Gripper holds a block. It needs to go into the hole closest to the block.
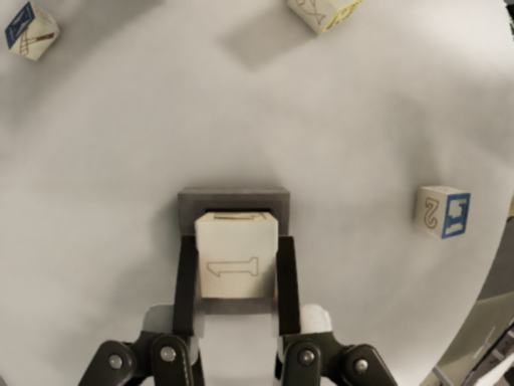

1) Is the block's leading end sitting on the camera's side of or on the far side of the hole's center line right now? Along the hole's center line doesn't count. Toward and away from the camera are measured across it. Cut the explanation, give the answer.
Camera's side
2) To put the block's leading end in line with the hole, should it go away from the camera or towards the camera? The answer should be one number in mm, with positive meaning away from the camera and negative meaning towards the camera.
1.7
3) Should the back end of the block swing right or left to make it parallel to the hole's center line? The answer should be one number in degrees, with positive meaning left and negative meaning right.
-1
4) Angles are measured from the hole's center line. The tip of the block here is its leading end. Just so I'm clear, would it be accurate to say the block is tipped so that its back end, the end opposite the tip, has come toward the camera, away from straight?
Yes
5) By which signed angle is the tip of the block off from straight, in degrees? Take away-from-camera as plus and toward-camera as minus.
+9°
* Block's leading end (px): [238, 243]
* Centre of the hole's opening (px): [238, 242]
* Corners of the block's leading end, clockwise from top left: [206, 212], [268, 211], [268, 271], [209, 272]
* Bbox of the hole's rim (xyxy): [201, 207, 273, 272]
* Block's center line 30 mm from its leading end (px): [237, 262]
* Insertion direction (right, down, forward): [-0.08, -0.17, 0.98]
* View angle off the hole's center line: 22°
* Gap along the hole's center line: 5.2 mm
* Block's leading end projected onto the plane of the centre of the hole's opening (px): [238, 239]
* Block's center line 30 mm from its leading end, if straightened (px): [238, 273]
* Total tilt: 9°
